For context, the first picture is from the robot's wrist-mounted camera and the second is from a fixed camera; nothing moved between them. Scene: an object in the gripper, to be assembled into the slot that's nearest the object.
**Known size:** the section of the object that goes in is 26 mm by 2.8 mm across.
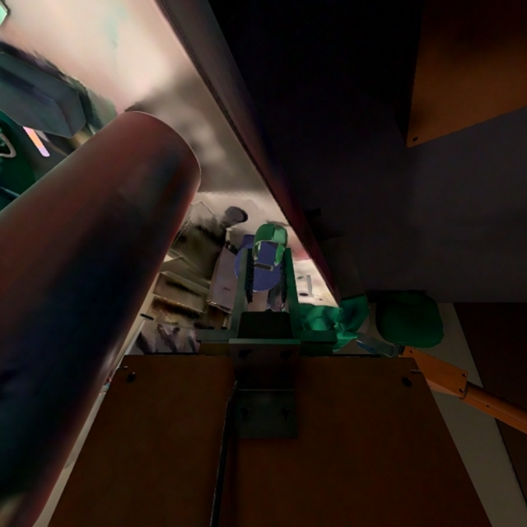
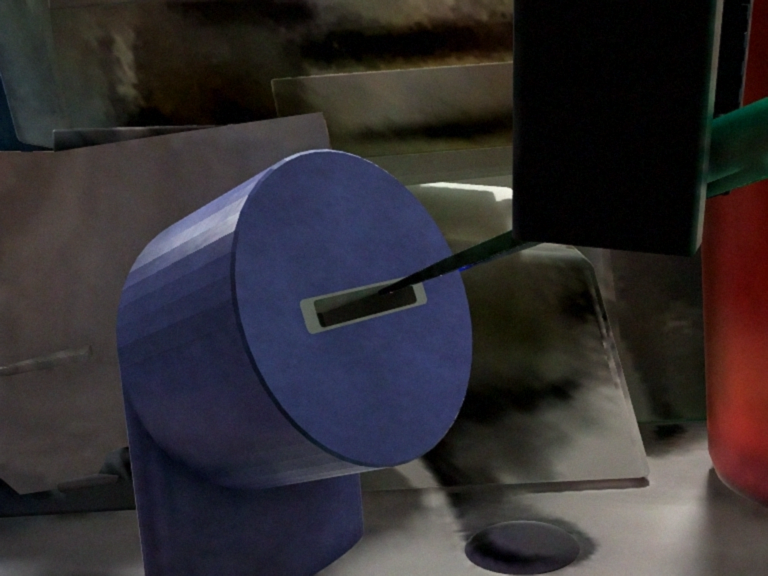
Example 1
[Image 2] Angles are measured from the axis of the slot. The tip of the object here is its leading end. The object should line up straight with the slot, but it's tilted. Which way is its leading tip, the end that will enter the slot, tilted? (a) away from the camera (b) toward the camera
b
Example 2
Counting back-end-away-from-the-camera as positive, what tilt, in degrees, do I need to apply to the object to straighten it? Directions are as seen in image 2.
-6 degrees
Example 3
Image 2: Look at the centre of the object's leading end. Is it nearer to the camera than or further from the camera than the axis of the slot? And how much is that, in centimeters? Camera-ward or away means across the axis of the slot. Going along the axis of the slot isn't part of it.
Nearer, 0.44 cm
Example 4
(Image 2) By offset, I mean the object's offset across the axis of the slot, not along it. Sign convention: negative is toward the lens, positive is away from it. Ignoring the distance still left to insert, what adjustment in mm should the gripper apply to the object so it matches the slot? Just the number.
4.4
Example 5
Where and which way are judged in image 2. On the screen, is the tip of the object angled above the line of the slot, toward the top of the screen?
No
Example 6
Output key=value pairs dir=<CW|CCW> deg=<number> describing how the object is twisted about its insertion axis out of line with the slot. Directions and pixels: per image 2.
dir=CCW deg=3
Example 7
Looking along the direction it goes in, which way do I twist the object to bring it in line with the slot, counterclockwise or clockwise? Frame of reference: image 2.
Twist it 3° clockwise.
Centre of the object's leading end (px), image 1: [265, 264]
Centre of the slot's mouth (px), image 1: [259, 265]
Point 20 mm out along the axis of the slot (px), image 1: [261, 263]
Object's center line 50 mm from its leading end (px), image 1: [266, 256]
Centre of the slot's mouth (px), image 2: [368, 301]
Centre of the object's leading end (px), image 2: [417, 281]
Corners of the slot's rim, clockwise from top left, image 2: [312, 300], [410, 278], [417, 302], [320, 328]
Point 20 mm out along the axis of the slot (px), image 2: [444, 274]
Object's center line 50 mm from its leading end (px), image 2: [685, 172]
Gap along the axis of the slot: 1.72 cm
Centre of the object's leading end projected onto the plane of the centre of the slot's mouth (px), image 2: [353, 305]
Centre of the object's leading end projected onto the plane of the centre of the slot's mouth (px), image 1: [263, 266]
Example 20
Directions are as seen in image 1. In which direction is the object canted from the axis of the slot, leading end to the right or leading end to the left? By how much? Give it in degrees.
Right, 6°
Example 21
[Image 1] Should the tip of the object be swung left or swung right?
It should be swung left.
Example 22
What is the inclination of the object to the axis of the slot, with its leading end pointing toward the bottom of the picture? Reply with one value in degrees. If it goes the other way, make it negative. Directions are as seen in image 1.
-1
